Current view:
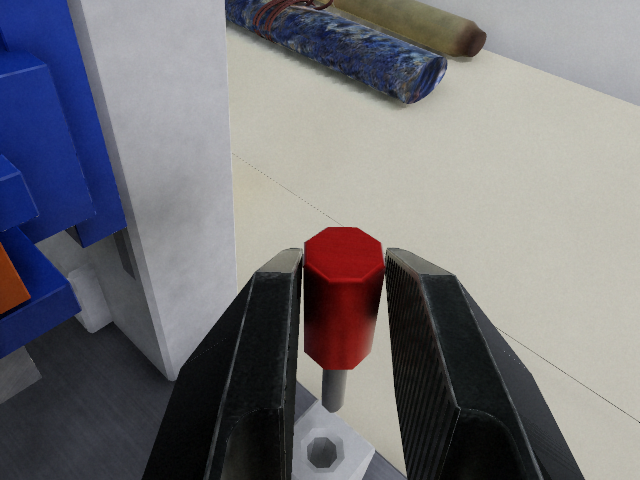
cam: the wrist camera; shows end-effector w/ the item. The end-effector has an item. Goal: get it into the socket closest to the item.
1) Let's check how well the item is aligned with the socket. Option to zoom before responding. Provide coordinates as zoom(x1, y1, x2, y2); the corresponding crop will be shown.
zoom(220, 290, 410, 480)
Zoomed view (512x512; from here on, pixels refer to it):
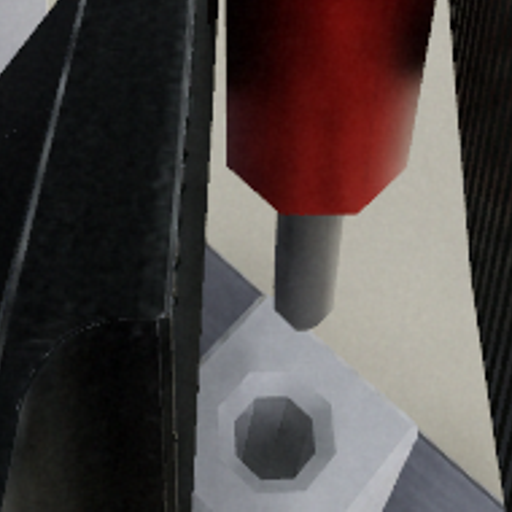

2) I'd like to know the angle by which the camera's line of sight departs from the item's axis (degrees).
25.8

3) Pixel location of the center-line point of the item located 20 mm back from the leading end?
x=309, y=220

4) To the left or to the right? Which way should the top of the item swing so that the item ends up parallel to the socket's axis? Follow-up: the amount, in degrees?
4.6° right

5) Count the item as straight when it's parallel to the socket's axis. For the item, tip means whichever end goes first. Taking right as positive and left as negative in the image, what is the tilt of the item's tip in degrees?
4.6°

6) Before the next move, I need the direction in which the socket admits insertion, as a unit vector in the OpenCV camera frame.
[-0.10, 0.71, 0.69]

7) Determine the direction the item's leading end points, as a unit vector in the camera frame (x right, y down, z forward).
[-0.02, 0.72, 0.69]

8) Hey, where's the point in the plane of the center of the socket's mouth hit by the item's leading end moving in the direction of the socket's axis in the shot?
x=283, y=390

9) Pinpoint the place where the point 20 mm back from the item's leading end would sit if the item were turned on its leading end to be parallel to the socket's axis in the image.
x=326, y=223

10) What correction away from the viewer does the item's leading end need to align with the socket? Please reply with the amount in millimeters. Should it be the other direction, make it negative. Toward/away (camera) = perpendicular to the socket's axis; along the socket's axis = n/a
-4.4

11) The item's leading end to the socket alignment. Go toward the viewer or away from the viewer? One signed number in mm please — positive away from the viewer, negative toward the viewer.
-4.4

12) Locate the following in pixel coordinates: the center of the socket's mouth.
x=276, y=430
